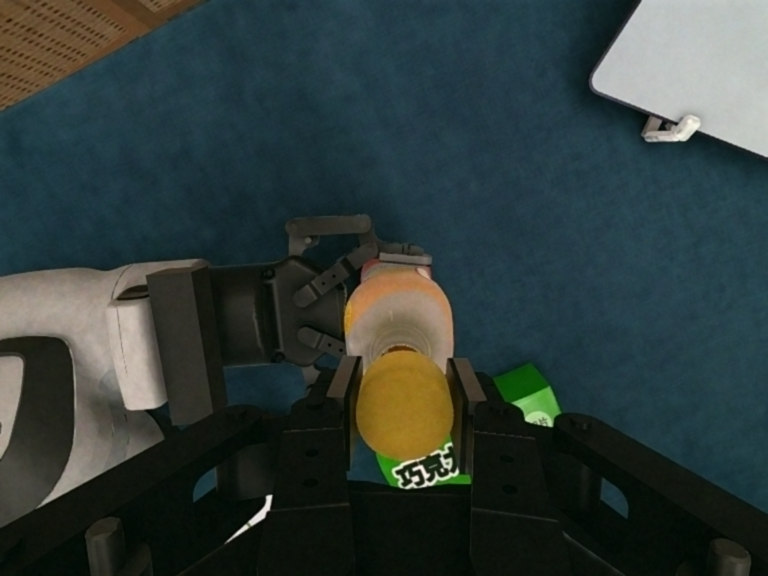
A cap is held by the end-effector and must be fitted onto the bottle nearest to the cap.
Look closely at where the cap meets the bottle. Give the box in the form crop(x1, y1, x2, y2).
crop(270, 240, 520, 490)
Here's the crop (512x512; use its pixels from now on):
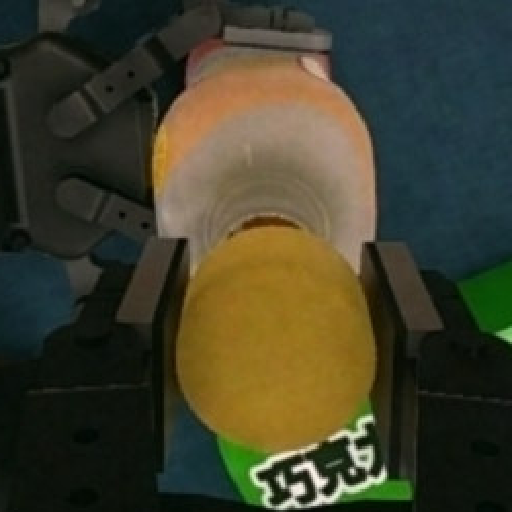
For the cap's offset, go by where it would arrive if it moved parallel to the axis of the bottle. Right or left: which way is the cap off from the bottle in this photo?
It's off to the right.
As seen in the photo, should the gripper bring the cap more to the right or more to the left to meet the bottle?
It should bring it more to the left.
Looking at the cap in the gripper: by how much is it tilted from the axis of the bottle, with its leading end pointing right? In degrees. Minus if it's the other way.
1
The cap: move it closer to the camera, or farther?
Farther
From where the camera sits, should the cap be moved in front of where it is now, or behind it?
behind
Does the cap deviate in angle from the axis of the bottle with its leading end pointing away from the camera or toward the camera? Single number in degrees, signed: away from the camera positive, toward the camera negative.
2
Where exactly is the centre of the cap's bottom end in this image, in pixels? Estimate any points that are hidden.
[274, 312]
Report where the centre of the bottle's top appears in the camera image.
[268, 265]
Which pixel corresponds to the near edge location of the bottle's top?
[264, 209]
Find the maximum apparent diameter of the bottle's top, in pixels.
117 px
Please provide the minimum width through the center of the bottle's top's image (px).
109 px
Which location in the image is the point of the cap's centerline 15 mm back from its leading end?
[275, 352]
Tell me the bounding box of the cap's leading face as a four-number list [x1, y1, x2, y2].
[184, 225, 365, 396]
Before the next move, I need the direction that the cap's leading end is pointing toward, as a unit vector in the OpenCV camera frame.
[0.04, -0.18, 0.98]
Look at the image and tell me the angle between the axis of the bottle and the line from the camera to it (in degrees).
22°
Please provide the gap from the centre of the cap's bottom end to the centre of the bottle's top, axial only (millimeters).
45.6 mm
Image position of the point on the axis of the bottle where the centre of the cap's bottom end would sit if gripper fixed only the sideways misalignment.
[274, 368]
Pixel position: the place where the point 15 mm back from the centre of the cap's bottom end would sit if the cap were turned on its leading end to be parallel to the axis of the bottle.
[277, 355]
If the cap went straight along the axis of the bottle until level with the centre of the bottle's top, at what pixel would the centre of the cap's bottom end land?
[268, 221]
